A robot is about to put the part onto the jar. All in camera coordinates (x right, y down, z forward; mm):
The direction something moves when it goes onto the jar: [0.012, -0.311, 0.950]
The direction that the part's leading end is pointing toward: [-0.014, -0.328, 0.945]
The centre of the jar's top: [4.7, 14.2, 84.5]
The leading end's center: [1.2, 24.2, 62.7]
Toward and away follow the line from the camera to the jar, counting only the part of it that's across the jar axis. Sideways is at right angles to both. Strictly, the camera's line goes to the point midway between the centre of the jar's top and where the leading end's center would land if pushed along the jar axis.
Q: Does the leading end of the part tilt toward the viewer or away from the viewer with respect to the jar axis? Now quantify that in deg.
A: toward, 1°
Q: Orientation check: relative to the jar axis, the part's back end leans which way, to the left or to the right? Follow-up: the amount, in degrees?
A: right, 1°
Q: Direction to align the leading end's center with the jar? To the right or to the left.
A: right
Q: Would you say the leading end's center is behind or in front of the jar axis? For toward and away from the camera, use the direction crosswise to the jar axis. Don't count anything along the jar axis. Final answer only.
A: behind
